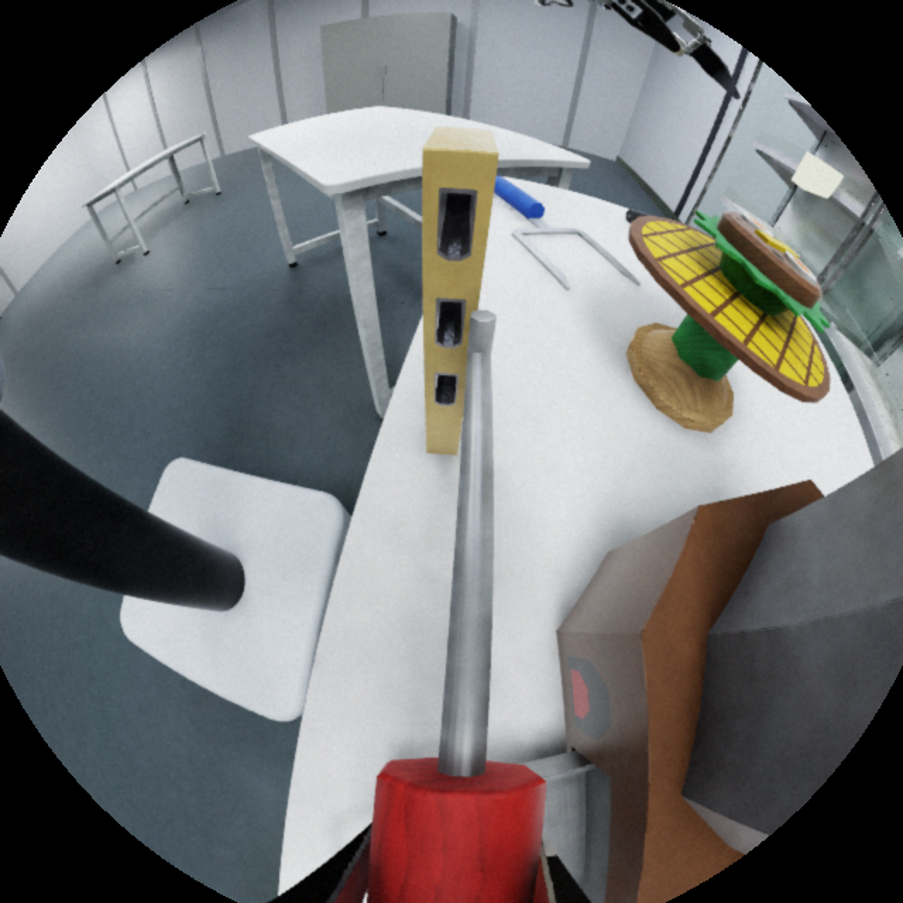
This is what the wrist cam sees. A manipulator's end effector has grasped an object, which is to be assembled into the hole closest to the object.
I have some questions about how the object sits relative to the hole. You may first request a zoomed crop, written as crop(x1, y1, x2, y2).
crop(340, 270, 620, 550)
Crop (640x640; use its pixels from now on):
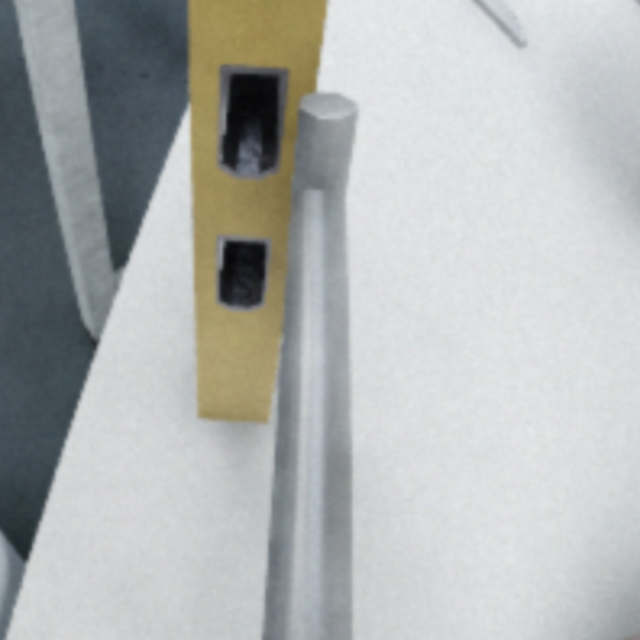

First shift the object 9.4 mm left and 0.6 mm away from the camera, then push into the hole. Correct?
Not yet. Tilt the object's rear end 12° away from the camera, pivoting on its leading end. Then make that move, and push it straight in.

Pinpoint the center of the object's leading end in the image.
[321, 149]

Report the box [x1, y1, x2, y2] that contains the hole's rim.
[221, 72, 284, 173]

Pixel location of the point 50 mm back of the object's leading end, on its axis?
[317, 460]

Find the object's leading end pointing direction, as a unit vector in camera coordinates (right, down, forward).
[0.07, -0.77, 0.64]

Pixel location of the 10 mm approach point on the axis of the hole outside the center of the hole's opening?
[247, 177]

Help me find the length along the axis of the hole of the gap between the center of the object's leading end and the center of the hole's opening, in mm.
4.7 mm

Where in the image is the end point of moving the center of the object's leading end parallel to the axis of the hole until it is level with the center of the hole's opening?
[321, 125]

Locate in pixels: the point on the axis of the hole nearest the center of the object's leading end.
[249, 149]
